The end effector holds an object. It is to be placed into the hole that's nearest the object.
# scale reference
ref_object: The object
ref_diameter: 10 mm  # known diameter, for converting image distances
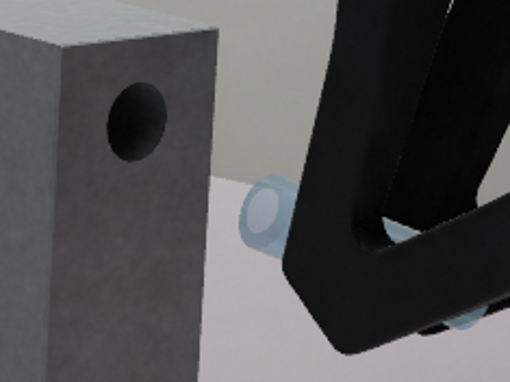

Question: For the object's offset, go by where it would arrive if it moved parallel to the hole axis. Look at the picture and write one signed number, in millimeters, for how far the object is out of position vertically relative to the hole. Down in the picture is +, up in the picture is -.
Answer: +6 mm
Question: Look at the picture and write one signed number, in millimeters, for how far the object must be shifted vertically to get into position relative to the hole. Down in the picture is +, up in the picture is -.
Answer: -6 mm
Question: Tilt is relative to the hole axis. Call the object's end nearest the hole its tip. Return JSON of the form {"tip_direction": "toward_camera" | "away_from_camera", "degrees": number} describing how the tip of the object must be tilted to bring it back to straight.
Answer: {"tip_direction": "away_from_camera", "degrees": 6}
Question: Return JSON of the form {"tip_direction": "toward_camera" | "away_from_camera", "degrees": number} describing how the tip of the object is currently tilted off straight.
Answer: {"tip_direction": "toward_camera", "degrees": 6}
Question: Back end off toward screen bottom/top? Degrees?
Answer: Toward screen bottom, 4°
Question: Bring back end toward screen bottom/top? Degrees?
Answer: Toward screen top, 4°
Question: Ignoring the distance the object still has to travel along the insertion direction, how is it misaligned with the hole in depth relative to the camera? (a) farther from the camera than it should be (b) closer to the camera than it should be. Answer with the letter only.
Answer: a
